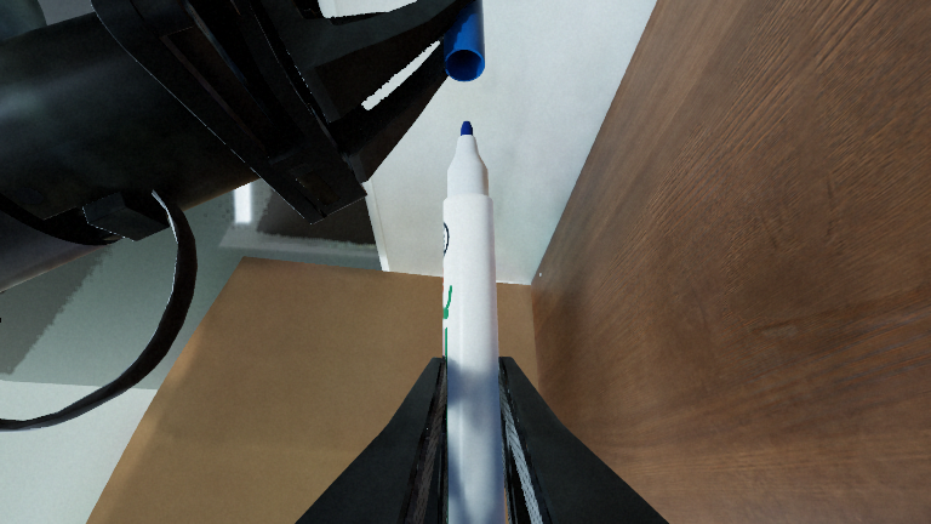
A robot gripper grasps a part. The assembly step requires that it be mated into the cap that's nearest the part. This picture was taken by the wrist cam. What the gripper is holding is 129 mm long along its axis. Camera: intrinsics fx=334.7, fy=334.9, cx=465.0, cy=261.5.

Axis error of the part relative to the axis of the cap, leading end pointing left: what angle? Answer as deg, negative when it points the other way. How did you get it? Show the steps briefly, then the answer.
Leading end at (466, 121)
50 mm back along its center line: (469, 274)
If it were straight, that would be at (467, 270)
The difference has a component of 2.6 px right
At about 3.44 px/mm, that's 2.6 / 3.44 = 0.8 mm
Its rear end leans asin(0.8 / 50) = 1° that way, so its leading end points left
Final answer: 1

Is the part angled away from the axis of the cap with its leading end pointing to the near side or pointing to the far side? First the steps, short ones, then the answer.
Leading end at (466, 121)
50 mm back along its center line: (469, 274)
If it were straight, that would be at (467, 270)
The difference has a component of 4.1 px to the far side
At about 0.83 px/mm, that's 4.1 / 0.83 = 4.9 mm
Its rear end leans asin(4.9 / 50) = 6° that way, so its leading end points to the near side
Final answer: Near side

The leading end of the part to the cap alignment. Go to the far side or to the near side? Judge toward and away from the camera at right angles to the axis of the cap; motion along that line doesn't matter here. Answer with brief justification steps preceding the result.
Leading end at (466, 121), cap at (464, 65)
Gap along the axis ≈ 30.0 mm
Pushed straight in, it lands at (466, 48)
Its miss has a component of 17.7 px to the near side
Scale that way ≈ 2.4 px/mm
Offset = 17.7 / 2.4 = 7.4 mm
Final answer: Far side

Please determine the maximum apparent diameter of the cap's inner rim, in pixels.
36 px

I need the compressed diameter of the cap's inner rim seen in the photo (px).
30 px

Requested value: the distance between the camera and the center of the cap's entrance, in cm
14.3 cm

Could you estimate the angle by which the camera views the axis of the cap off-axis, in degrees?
44°

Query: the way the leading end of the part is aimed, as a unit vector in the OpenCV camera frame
[-0.02, -0.98, 0.18]
